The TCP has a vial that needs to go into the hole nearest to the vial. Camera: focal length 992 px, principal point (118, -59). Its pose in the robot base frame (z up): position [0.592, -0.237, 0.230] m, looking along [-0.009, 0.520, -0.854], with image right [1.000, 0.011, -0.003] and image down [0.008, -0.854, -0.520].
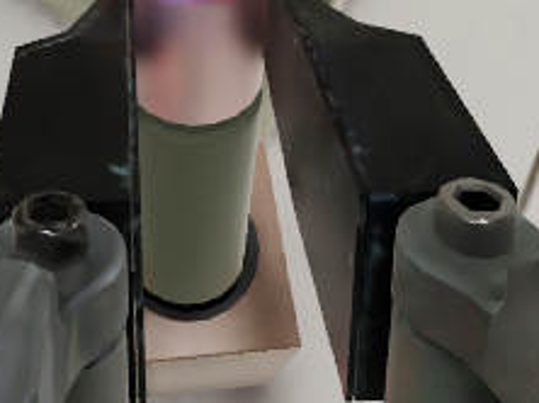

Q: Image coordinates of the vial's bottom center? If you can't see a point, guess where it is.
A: (185, 255)
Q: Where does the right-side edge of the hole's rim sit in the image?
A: (250, 245)
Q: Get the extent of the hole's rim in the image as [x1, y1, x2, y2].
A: [122, 182, 250, 312]
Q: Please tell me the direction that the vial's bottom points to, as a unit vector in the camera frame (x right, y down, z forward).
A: [0.03, 0.73, 0.69]
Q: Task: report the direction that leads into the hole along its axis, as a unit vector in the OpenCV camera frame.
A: [0.00, 0.52, 0.85]
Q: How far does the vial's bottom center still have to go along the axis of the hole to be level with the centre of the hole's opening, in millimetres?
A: Can't tell exactly when looking along the axis: roughly 0 to 17 mm. A side view would help.
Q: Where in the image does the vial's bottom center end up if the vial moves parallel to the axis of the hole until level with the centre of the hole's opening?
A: (183, 266)
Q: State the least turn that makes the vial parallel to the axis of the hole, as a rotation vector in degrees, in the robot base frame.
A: [15, 2, 0]
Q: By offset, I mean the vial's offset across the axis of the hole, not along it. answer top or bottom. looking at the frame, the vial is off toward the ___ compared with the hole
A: bottom
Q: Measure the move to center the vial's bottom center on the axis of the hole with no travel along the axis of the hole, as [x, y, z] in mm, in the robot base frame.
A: [0.7, 3.8, 0.0]
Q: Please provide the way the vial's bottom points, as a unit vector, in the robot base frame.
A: [0.03, -0.26, -0.96]
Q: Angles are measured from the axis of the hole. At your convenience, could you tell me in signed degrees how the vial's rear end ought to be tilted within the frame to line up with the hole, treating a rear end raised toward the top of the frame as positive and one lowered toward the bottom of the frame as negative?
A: -15.3°
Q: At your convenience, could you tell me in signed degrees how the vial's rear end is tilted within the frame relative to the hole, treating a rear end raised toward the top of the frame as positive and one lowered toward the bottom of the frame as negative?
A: +15.3°
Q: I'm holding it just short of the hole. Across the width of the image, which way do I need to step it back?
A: To the right.
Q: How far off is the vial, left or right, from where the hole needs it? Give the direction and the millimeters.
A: 1 mm left
